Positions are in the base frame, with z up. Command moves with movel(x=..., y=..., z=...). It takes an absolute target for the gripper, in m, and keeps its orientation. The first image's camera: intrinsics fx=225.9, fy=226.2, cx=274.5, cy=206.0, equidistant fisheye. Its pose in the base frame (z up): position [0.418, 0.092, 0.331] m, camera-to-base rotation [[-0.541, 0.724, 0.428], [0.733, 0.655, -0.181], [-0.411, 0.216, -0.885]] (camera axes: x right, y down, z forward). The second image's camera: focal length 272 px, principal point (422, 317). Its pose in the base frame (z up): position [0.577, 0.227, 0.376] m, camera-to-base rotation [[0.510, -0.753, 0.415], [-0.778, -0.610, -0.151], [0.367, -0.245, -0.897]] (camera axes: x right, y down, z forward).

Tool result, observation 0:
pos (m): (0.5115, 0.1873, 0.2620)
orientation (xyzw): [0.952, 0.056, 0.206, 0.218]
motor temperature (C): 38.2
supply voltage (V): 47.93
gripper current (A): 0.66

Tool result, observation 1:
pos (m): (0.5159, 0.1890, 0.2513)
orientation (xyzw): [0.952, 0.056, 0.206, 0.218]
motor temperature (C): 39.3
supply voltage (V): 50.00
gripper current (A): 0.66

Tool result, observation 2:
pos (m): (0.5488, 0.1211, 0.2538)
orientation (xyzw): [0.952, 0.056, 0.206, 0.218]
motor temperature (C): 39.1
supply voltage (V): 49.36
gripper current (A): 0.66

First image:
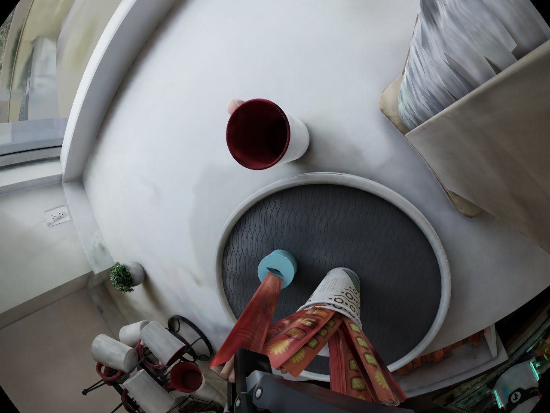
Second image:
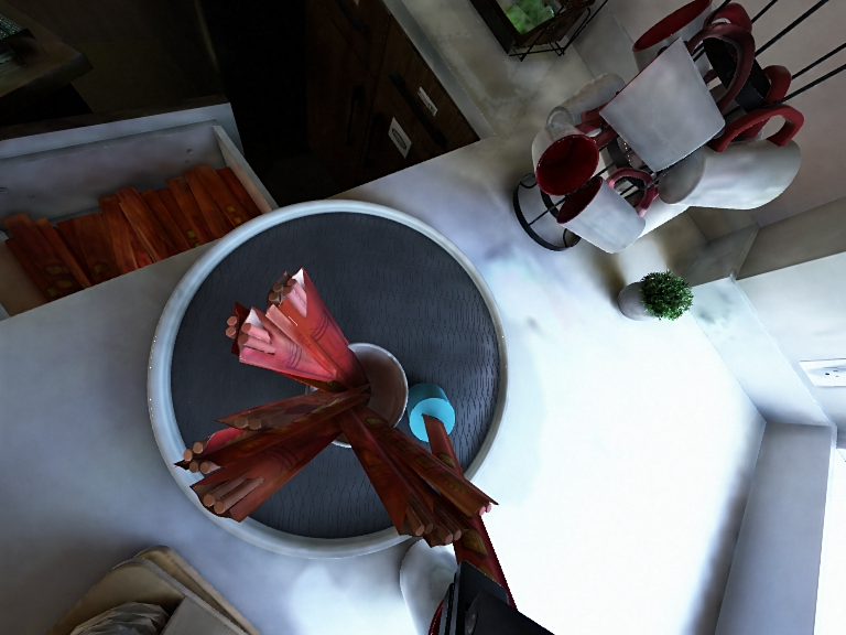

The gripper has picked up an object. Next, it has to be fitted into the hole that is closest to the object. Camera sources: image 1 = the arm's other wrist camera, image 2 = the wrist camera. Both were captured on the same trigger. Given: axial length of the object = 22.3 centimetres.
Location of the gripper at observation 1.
(0.5159, 0.1890, 0.2513)
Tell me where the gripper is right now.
(0.5488, 0.1211, 0.2538)
